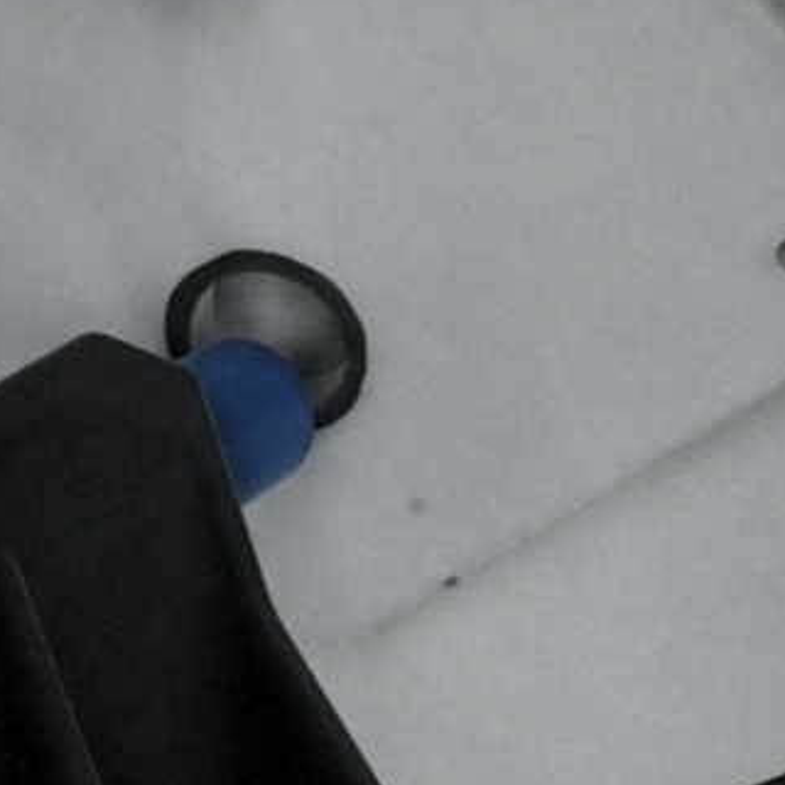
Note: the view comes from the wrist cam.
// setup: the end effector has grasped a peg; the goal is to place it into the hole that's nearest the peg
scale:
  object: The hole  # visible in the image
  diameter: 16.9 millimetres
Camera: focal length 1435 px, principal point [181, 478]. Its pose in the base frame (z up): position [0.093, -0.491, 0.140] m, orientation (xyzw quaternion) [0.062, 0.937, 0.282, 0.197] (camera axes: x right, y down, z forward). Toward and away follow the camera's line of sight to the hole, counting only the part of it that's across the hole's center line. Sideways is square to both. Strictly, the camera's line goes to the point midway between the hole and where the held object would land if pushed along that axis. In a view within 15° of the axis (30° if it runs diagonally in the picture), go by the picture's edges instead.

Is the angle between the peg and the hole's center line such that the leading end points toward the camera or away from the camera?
away
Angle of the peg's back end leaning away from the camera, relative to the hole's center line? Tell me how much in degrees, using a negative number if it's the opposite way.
-6
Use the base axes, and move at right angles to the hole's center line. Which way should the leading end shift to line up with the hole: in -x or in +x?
-x
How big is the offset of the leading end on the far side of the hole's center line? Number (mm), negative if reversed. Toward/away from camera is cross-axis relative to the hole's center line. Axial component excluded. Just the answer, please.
4.6
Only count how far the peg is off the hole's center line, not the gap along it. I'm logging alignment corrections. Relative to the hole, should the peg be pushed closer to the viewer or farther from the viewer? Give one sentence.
It should be pushed closer to the viewer.
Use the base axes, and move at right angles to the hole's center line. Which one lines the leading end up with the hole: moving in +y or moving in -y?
-y
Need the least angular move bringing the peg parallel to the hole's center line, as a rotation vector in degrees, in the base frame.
[-15, -10, 0]
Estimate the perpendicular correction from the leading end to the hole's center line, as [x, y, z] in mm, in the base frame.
[-1.4, -4.8, 0.0]
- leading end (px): [247, 411]
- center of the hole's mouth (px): [265, 346]
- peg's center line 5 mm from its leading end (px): [223, 425]
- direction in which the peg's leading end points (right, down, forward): [0.53, -0.32, 0.79]
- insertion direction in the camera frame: [0.33, -0.55, 0.76]
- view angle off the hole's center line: 34 degrees
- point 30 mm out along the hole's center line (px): [167, 510]
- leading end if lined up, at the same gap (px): [250, 371]
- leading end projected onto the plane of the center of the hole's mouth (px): [262, 386]
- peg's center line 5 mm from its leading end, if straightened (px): [233, 437]
